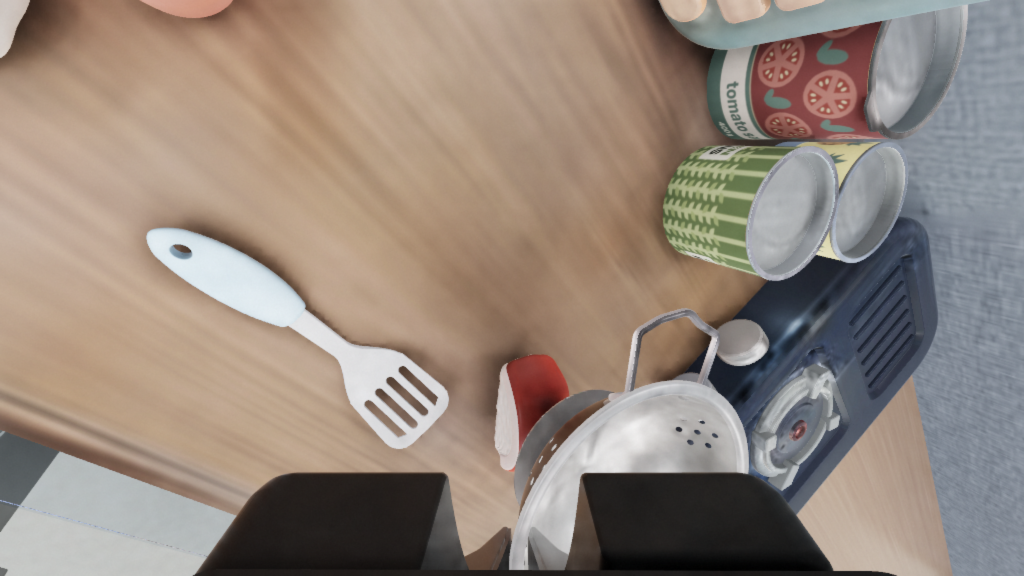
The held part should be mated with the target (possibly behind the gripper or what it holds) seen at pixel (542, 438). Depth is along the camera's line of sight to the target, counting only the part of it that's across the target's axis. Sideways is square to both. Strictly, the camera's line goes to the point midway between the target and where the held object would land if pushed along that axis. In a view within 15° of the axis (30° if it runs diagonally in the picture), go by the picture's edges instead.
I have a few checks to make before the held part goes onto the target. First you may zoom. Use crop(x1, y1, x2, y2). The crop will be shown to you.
crop(470, 330, 710, 570)
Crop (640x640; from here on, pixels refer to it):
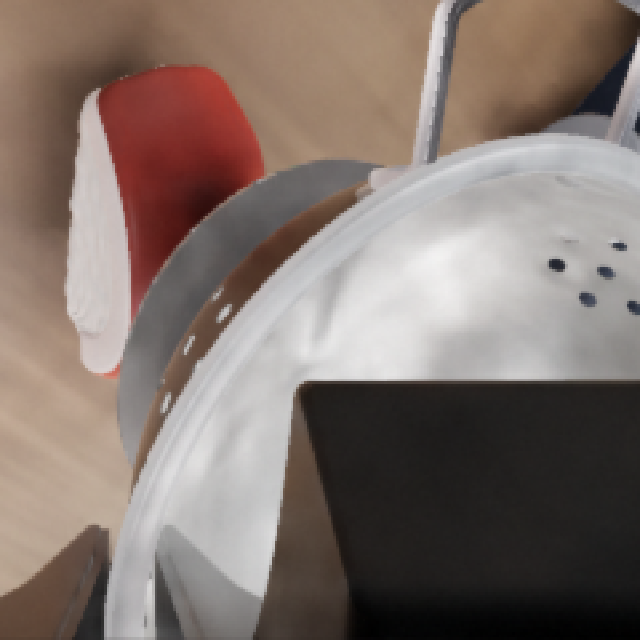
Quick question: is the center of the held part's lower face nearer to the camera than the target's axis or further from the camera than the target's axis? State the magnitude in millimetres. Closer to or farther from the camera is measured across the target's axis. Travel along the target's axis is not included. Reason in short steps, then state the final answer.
Leading end at (293, 342), target at (194, 289)
Gap along the axis ≈ 22.9 mm
Pushed straight on, it lands at (217, 256)
Its miss has a component of 8.4 px nearer to the camera
Scale that way ≈ 4.18 px/mm
Offset = 8.4 / 4.18 = 2.0 mm
Final answer: Nearer, 2.0 mm
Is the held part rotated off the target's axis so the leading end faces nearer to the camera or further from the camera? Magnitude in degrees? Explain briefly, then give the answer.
Leading end at (293, 342)
10 mm back along its center line: (332, 380)
If it were straight, that would be at (332, 386)
The difference has a component of 3.8 px nearer to the camera
At about 4.39 px/mm, that's 3.8 / 4.39 = 0.9 mm
Its back end leans asin(0.9 / 10) = 5° that way, so its leading end points further from the camera
Final answer: Further, 5 degrees
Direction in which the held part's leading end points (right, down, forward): [-0.42, -0.20, 0.88]
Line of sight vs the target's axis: 48 degrees
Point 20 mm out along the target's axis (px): (257, 366)
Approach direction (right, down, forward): [-0.43, -0.30, 0.85]
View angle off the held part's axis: 47 degrees
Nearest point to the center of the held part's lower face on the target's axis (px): (267, 379)
